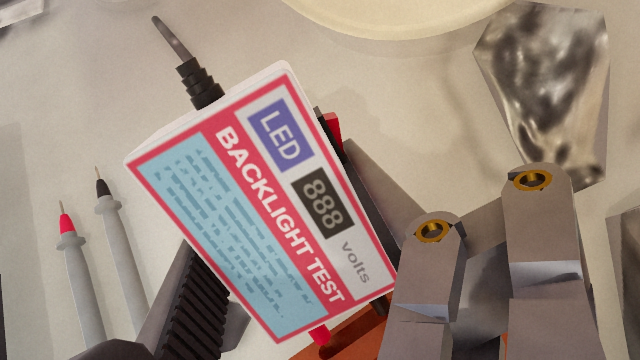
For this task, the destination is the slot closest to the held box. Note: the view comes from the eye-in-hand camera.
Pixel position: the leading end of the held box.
[352, 323]

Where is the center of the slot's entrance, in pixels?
[357, 328]

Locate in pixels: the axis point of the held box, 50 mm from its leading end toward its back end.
[297, 241]

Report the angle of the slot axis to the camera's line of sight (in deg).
53°

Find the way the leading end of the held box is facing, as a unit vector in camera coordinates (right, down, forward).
[0.46, 0.79, 0.39]

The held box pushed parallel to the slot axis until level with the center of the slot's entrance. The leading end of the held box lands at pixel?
[356, 328]

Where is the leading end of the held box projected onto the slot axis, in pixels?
[353, 323]

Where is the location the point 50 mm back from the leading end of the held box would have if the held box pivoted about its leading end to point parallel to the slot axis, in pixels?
[289, 236]

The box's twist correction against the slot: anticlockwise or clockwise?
The twist correction is anticlockwise.

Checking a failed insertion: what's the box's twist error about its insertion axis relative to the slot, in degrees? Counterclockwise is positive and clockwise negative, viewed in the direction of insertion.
-9°

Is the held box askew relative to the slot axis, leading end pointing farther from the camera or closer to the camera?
farther

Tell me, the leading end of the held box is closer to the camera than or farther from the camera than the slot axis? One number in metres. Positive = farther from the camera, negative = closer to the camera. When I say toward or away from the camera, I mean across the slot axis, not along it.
0.000

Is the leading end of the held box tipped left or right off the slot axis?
left

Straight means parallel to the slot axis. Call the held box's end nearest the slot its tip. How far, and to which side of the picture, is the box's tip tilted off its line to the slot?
2° to the left

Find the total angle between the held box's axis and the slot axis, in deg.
9°
